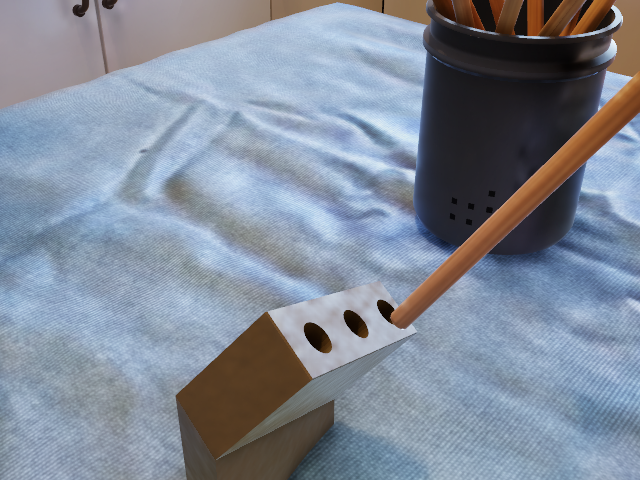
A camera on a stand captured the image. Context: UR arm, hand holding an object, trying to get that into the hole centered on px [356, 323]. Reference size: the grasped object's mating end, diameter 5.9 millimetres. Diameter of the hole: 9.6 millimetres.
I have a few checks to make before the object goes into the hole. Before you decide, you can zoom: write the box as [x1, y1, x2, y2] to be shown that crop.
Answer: [300, 230, 470, 400]
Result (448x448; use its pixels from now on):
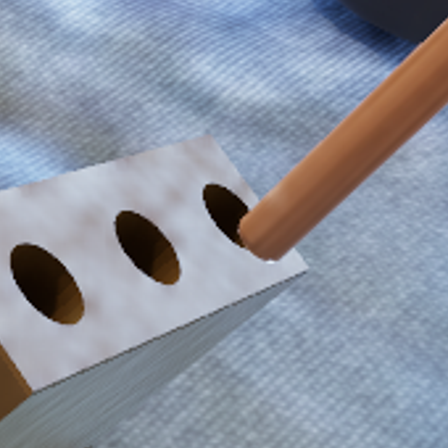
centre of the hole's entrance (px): [147, 247]
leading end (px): [252, 247]
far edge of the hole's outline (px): [164, 234]
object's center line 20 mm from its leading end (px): [391, 115]
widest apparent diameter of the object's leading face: 57 px
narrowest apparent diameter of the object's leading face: 17 px
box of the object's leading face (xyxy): [231, 226, 272, 269]
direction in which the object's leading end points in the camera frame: [-0.66, 0.69, 0.30]
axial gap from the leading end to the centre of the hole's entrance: 12 mm
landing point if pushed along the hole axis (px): [173, 312]
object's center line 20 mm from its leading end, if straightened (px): [394, 130]

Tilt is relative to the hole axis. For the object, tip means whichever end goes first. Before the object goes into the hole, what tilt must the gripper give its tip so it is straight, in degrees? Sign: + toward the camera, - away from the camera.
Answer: -7.8°

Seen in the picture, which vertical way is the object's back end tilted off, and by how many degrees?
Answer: Up, 3.8°

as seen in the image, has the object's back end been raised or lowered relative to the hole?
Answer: it's been raised.

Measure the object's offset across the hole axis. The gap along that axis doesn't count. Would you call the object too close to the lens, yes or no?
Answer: Yes

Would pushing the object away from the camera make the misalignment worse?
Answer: No
